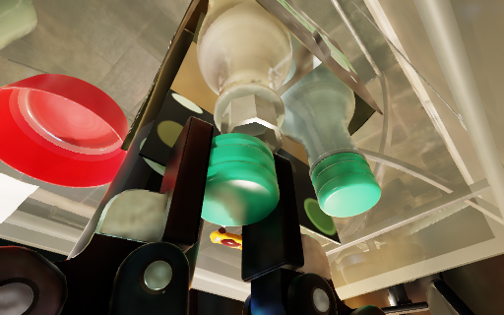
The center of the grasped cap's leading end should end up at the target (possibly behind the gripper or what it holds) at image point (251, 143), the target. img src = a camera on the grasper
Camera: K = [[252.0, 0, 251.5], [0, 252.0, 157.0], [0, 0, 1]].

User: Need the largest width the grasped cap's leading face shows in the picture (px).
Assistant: 79 px
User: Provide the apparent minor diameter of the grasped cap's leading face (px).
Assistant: 55 px
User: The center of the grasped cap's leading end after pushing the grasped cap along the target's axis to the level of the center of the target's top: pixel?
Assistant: [234, 154]
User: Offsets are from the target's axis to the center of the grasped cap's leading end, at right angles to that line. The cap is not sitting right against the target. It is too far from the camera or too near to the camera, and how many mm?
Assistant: Too far from the camera, by 4.8 mm.
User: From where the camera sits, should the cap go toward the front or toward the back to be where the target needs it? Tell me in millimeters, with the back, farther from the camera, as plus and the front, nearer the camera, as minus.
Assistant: -4.8 mm
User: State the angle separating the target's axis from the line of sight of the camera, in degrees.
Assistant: 41.7°
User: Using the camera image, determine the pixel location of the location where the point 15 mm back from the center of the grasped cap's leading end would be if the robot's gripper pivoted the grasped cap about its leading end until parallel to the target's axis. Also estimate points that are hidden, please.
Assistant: [234, 200]
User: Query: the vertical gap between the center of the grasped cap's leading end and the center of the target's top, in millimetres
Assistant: 3.8 mm
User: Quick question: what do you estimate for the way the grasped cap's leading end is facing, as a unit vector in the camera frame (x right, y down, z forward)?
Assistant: [-0.06, -0.70, 0.72]
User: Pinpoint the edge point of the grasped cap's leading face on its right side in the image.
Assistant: [273, 160]
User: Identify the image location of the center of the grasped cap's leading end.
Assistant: [234, 162]
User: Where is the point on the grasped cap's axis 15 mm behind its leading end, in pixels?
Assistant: [235, 200]
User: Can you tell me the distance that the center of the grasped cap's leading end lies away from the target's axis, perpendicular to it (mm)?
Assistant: 7.6 mm
